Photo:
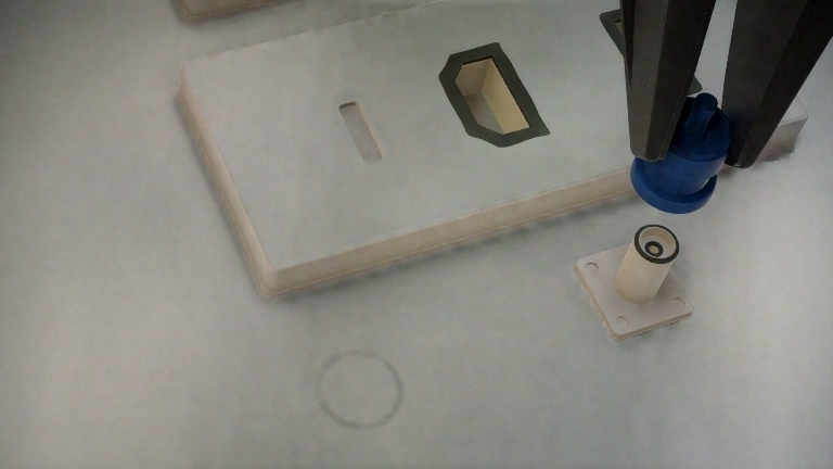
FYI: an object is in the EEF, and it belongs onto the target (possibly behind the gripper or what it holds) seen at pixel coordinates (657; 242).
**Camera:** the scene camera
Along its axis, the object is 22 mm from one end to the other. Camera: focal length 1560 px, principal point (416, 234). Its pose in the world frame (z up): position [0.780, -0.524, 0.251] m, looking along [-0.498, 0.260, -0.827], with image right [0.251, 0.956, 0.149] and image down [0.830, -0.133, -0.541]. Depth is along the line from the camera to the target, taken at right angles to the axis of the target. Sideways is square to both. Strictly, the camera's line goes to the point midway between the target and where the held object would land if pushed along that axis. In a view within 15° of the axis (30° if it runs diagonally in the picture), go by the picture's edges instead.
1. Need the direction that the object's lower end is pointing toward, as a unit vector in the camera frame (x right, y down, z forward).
[-0.12, 0.55, 0.83]

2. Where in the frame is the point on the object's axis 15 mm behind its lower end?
(694, 127)

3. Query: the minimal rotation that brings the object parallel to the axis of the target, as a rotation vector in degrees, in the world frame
[-1, 1, 0]

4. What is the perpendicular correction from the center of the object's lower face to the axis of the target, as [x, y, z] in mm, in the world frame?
[2.7, 1.3, 0.0]

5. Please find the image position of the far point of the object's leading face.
(686, 151)

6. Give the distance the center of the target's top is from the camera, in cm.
28.5 cm

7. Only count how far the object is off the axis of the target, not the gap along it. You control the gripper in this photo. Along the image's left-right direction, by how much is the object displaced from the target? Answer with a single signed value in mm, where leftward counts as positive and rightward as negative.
+3 mm

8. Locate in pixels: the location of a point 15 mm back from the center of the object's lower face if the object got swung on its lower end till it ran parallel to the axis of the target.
(697, 128)

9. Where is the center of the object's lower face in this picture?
(671, 180)

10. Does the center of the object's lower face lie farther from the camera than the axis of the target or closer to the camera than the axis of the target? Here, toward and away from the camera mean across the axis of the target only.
farther

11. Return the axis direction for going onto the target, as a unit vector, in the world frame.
[0.00, 0.00, -1.00]

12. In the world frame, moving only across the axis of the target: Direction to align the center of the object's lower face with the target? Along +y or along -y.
+y

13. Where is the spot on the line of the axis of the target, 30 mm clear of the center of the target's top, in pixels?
(707, 144)

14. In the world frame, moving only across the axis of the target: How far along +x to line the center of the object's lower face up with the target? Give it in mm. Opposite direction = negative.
3

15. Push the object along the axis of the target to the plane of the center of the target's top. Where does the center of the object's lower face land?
(645, 231)

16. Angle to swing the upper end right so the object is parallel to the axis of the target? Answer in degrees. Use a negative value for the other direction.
1

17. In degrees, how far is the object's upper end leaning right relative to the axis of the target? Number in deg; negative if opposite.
-1
